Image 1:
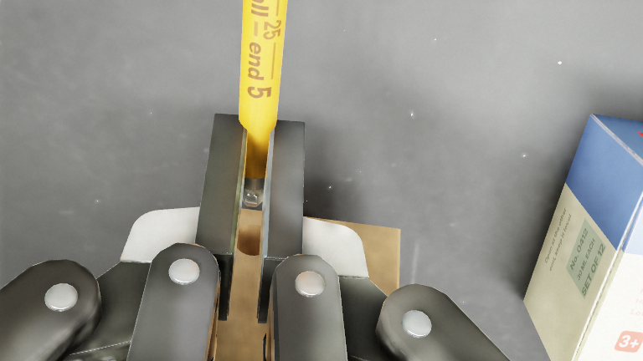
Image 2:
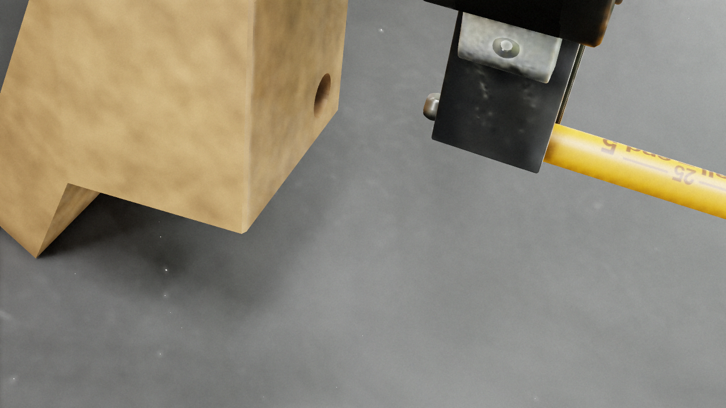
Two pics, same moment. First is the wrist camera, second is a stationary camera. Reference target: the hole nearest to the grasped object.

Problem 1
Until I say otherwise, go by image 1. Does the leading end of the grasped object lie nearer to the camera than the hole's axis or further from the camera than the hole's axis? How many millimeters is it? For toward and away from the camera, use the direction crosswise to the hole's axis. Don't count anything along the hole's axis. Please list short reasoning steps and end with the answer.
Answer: Image 1: leading end at [252, 200], hole at [253, 239]
Image 2: leading end at [426, 103], hole at [322, 96]
Let g be the gap along the axis, d the offset away from image 1's camera, and s the offset to the right in image 1
s ≈ -0.7 mm
In image 1 it looks 8.8 mm out along the axis: 0.56 g + 0.83 d = 8.8
In image 2 it looks 20.1 mm out along the axis: 0.96 g + 0.16 d - 0.22 s = 20.1
Solving: g = 21.4 mm, d = -3.8 mm
Final answer: 3.8 mm nearer
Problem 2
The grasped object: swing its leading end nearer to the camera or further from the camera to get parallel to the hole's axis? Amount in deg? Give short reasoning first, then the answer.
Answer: If it were straight, the grasped object would be seen about 37° from end-on
It's seen about 41° from end-on
Its rear end leans 41 - 37 = 4° further from the camera, so its leading end points nearer to the camera
Final answer: 4 deg further
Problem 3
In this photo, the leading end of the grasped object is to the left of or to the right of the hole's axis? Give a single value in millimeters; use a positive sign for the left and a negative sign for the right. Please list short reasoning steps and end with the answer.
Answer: Leading end at [252, 200], hole at [253, 239]
Gap along the axis ≈ 21.4 mm
Pushed straight in, it lands at [249, 252]
Its miss has a component of 2.8 px to the left
Scale that way ≈ 4.01 px/mm
Offset = 2.8 / 4.01 = 0.7 mm
Final answer: 0.7
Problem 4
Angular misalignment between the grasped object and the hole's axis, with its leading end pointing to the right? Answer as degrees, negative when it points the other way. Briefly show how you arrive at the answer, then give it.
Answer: Leading end at [252, 200]
50 mm back along its center line: [263, 18]
If it were straight, that would be at [260, 28]
The difference has a component of 2.8 px to the right
At about 5.69 px/mm, that's 2.8 / 5.69 = 0.5 mm
Its rear end leans asin(0.5 / 50) = 1° that way, so its leading end points to the left
Final answer: -1
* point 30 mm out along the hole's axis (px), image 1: [257, 163]
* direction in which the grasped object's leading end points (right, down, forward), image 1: [-0.11, 0.67, 0.74]
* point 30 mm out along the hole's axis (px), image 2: [464, 132]
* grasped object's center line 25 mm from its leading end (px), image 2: [548, 142]
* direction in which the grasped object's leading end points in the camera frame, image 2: [-0.93, -0.31, 0.17]
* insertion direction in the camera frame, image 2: [-0.94, -0.26, 0.21]
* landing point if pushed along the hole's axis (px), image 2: [324, 78]
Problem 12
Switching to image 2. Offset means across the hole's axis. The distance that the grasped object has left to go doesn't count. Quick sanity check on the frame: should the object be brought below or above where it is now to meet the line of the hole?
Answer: Below
